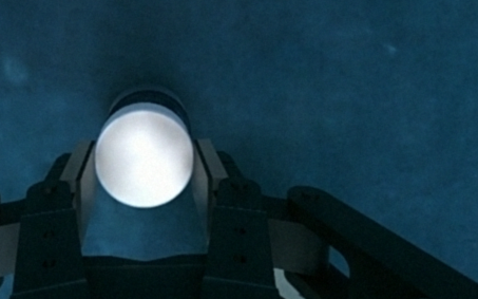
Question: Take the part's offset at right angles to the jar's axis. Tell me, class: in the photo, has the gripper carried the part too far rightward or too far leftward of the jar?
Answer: It has carried it too far leftward.
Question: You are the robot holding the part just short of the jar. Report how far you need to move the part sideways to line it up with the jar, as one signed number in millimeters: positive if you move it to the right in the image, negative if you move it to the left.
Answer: +1.9 mm
